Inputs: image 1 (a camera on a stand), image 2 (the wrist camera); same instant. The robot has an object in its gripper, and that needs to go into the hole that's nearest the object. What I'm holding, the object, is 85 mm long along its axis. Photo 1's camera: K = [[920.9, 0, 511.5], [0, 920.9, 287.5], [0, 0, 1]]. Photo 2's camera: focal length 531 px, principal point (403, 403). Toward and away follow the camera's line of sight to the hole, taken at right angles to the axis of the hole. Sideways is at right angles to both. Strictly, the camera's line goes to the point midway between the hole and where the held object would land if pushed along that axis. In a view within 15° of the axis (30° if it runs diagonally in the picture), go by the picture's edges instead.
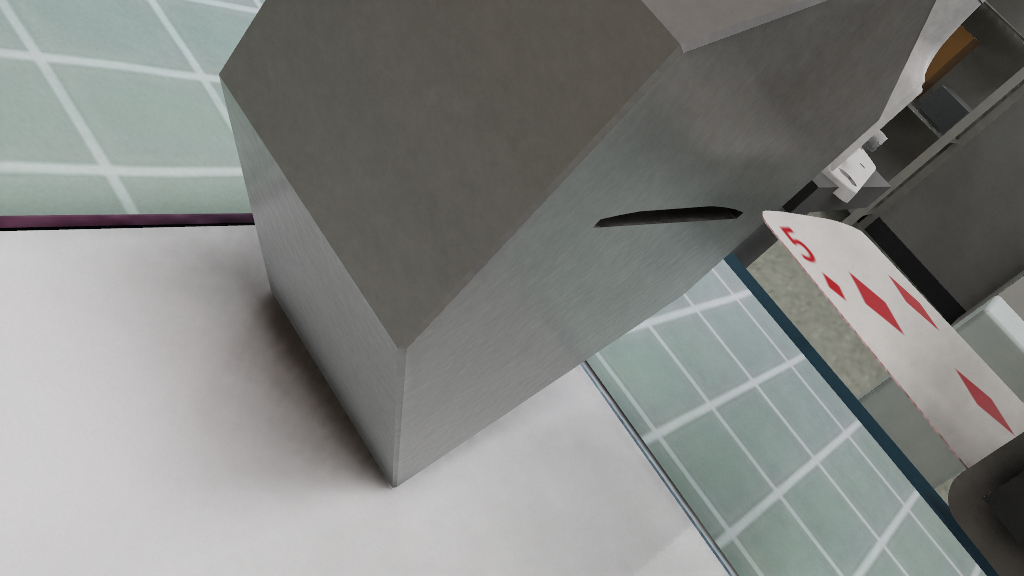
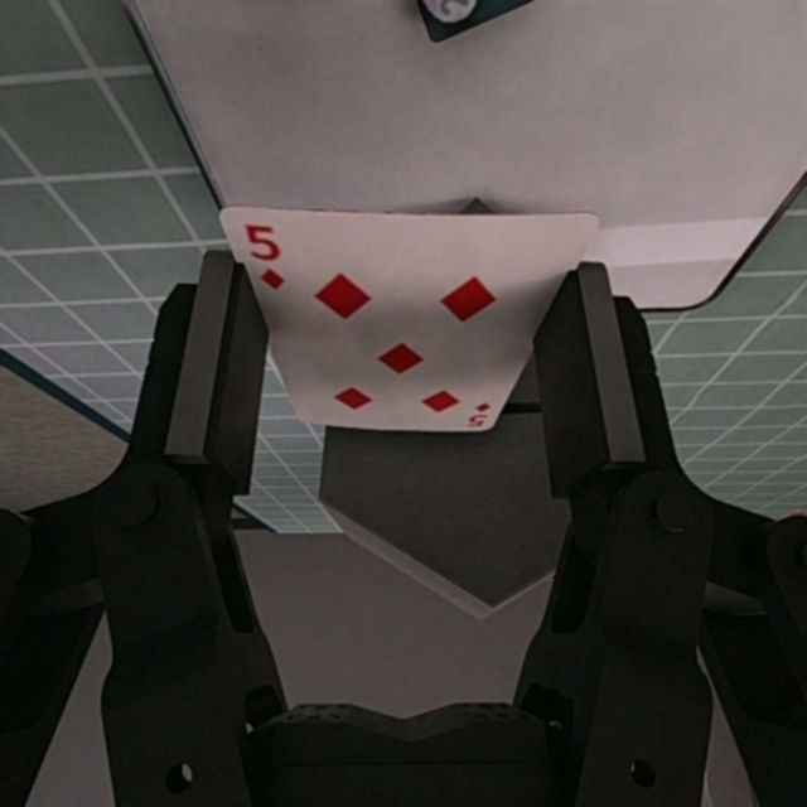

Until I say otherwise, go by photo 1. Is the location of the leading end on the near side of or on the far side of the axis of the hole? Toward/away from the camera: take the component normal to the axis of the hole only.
Far side
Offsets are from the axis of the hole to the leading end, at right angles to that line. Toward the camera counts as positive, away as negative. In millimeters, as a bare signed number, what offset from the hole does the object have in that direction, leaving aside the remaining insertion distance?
-23
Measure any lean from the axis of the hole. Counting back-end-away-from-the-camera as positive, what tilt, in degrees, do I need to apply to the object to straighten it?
6.9 degrees
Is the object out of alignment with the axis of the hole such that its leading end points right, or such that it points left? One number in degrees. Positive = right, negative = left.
0.2
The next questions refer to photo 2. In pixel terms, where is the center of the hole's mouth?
(485, 409)
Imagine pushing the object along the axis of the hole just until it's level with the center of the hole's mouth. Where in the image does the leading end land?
(397, 441)
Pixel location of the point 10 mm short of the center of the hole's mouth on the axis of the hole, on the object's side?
(487, 395)
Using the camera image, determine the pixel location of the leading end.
(394, 427)
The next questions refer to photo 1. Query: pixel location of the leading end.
(818, 220)
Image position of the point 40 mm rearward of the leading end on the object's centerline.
(969, 390)
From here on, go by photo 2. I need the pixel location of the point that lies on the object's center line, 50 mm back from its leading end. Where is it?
(402, 339)
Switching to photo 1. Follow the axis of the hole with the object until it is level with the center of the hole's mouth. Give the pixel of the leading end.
(779, 176)
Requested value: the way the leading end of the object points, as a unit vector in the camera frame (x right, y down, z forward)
[-0.50, -0.76, 0.42]
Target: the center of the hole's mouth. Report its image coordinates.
(683, 214)
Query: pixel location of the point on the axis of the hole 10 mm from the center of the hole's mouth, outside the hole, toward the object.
(719, 258)
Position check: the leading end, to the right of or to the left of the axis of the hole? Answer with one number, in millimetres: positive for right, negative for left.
17
